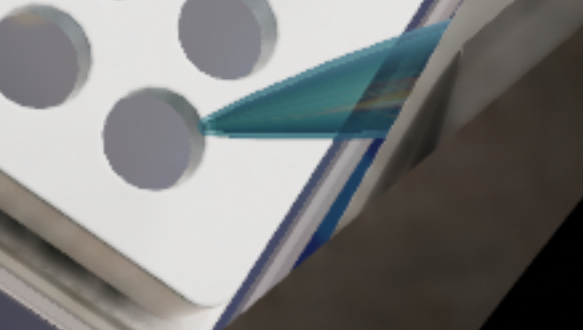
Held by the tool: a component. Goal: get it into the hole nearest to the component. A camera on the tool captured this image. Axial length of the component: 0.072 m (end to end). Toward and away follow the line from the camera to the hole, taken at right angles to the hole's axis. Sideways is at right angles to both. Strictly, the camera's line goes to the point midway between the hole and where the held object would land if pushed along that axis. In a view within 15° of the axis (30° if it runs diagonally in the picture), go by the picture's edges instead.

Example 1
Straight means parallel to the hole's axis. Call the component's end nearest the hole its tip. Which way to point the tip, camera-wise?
Away from the camera.
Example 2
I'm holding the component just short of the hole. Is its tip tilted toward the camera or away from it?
Toward the camera.
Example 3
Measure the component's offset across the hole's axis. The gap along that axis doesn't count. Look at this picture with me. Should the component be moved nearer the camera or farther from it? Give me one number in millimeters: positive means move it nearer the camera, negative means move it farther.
+2 mm
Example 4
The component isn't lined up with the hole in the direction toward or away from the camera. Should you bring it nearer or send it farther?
Nearer
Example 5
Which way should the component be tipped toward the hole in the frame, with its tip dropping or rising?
dropping
